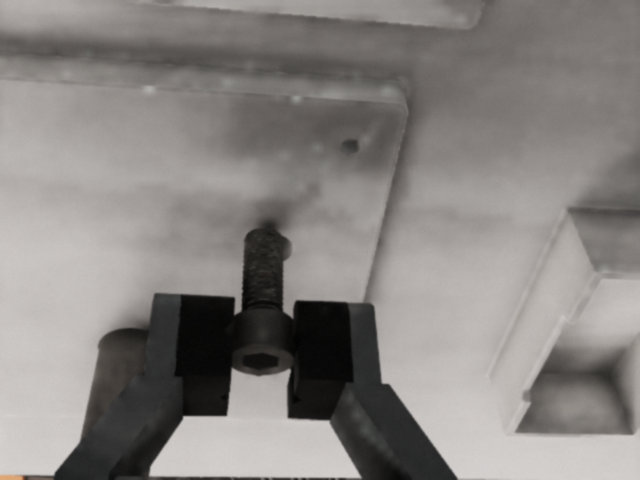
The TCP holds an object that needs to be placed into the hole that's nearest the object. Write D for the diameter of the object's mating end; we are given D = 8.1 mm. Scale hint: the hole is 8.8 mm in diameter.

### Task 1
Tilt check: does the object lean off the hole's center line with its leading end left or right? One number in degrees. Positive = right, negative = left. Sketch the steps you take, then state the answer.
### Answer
Leading end at [263, 238]
20 mm back along its center line: [262, 322]
If it were straight, that would be at [263, 311]
The difference has a component of 1.3 px left
At about 5.25 px/mm, that's 1.3 / 5.25 = 0.2 mm
Its tail end leans asin(0.2 / 20) = 1° that way, so its leading end points right
=> 1
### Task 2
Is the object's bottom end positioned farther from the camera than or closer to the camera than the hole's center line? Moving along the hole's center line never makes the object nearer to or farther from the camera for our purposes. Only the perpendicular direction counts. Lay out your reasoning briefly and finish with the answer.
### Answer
Leading end at [263, 238], hole at [272, 249]
Gap along the axis ≈ 3.7 mm
Pushed straight in, it lands at [264, 226]
Its miss has a component of 23.1 px closer to the camera
Scale that way ≈ 3.32 px/mm
Offset = 23.1 / 3.32 = 7.0 mm
=> closer
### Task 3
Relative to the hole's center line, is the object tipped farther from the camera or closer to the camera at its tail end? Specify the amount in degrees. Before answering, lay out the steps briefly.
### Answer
If it were straight, the object would be seen about 44° from end-on
It's seen about 54° from end-on
Its tail end leans 54 - 44 = 10° farther from the camera, so its leading end points closer to the camera
=> 10° farther
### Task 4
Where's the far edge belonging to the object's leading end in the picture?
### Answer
[264, 249]
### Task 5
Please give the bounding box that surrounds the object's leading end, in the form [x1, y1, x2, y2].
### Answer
[244, 226, 283, 249]
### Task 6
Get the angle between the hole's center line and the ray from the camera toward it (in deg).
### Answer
45
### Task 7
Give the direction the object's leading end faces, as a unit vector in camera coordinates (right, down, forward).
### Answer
[-0.03, -0.81, 0.58]
